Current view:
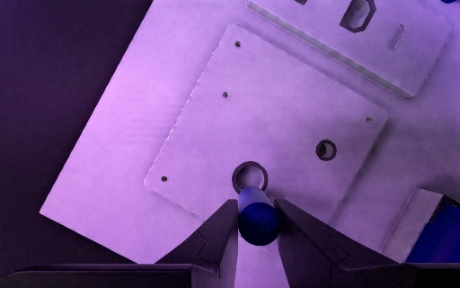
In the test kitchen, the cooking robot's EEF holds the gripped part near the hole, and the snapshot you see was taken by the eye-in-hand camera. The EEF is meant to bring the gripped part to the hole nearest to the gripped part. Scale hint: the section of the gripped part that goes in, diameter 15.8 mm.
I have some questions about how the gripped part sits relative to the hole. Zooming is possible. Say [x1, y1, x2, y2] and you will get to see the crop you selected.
[180, 120, 320, 260]
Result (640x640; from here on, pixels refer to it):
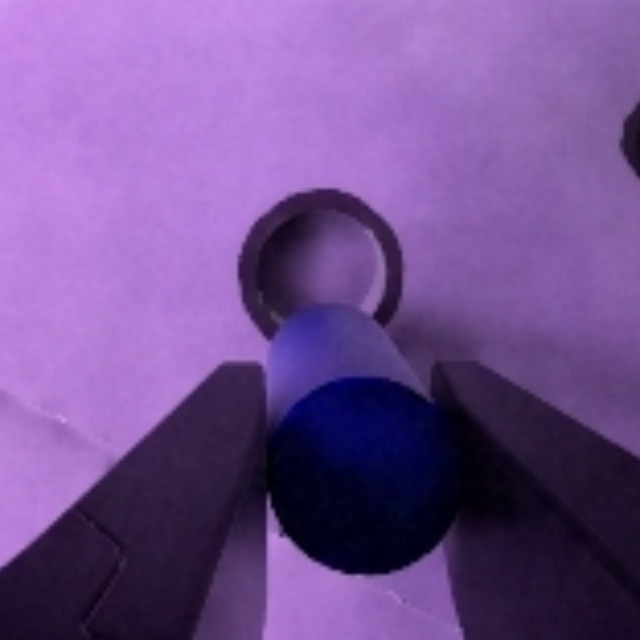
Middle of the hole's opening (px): [321, 274]
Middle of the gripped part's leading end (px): [331, 366]
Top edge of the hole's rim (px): [321, 209]
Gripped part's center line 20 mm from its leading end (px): [341, 399]
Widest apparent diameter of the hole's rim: 131 px
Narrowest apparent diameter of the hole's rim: 129 px
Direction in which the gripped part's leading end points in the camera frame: [0.04, 0.05, 1.00]
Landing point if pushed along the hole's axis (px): [321, 347]
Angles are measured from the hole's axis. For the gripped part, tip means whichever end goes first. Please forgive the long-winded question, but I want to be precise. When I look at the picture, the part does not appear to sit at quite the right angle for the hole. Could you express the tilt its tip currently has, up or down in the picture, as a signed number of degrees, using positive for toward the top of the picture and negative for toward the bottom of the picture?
-5°
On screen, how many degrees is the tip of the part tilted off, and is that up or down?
5°, down
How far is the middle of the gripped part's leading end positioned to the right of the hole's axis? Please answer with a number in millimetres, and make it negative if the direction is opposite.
0.1
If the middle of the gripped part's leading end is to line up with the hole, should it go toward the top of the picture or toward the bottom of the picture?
Up
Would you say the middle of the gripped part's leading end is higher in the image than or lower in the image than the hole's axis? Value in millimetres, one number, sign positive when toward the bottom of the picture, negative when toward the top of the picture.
9.6
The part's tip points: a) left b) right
b
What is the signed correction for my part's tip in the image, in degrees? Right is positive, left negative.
-4°
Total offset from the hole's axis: 9.6 mm
